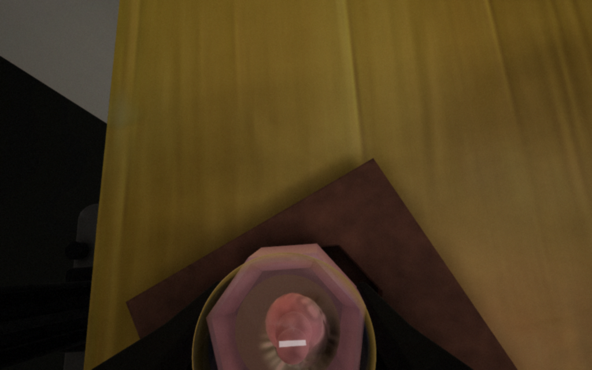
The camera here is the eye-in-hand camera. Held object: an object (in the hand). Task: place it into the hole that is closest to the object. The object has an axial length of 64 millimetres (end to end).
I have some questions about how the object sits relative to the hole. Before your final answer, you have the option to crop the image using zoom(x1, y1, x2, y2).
zoom(170, 40, 500, 370)
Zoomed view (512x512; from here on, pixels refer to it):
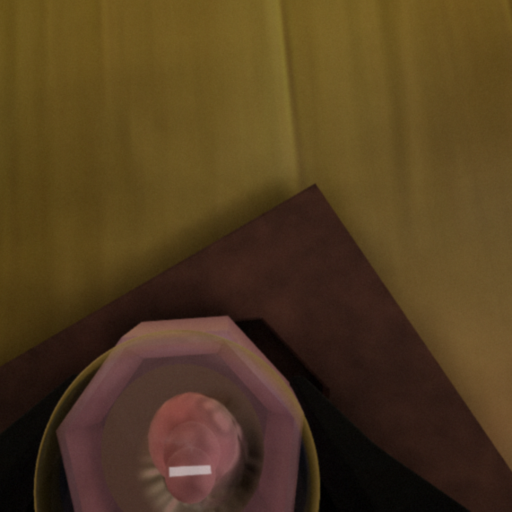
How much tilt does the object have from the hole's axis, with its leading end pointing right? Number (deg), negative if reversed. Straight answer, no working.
-5
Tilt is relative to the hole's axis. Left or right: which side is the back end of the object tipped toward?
Right
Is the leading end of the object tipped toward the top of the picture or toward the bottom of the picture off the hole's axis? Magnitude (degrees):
Up, 2 degrees
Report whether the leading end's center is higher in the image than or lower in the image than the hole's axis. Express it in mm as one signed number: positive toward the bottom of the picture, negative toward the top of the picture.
-2.4
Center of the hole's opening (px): (223, 422)
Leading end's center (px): (191, 412)
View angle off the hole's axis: 8 degrees
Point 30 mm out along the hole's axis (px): (216, 445)
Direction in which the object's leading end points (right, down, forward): [0.02, 0.20, 0.98]
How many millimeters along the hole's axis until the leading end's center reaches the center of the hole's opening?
Can't tell exactly from nearly end-on: probably 0 to 10 mm. A look from the side would settle it.
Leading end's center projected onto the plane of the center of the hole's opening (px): (192, 411)
